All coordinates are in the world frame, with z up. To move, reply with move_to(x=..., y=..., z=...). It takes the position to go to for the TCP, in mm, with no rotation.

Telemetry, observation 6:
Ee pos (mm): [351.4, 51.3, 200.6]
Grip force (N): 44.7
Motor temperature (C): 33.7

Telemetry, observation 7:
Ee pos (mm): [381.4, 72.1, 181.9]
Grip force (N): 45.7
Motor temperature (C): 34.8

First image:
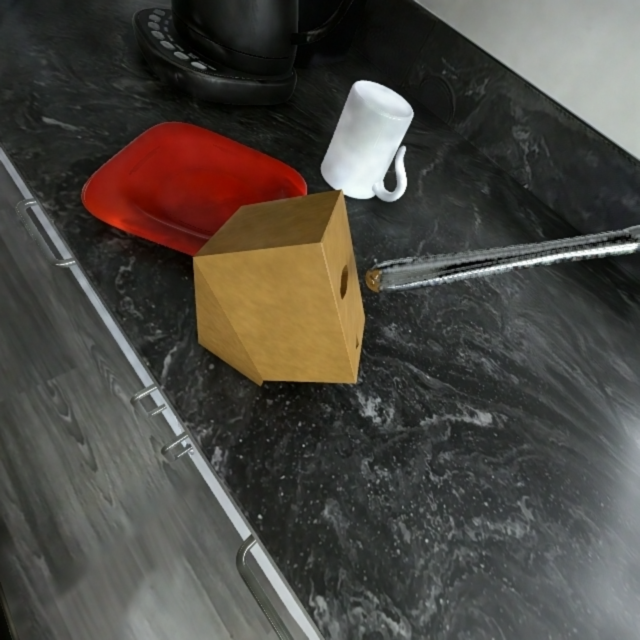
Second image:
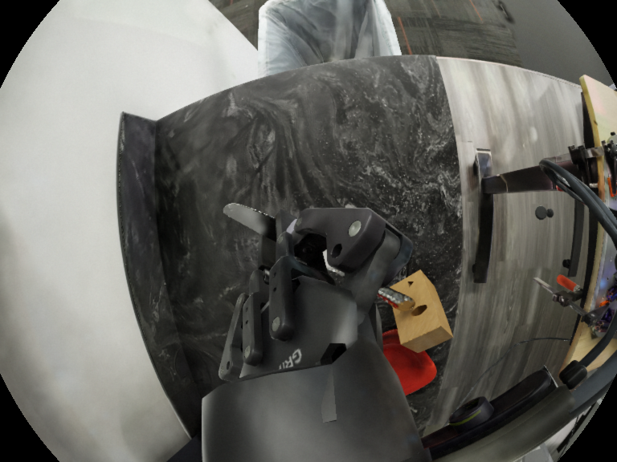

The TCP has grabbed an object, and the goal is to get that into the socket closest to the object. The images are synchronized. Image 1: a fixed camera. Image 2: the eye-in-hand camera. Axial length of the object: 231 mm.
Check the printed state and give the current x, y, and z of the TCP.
[381.4, 72.1, 181.9]

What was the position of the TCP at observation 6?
[351.4, 51.3, 200.6]
